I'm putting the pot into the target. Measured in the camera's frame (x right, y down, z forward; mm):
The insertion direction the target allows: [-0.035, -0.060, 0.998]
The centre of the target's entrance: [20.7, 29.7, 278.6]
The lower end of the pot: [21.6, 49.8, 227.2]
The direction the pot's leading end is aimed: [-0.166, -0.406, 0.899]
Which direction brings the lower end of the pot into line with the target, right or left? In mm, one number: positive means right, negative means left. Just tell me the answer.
0.9
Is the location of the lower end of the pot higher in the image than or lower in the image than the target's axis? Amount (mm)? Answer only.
16.9 mm lower
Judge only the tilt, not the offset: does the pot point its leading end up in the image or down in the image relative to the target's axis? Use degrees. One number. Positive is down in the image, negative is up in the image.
-21
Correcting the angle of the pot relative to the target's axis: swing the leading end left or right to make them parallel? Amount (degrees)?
8 deg right
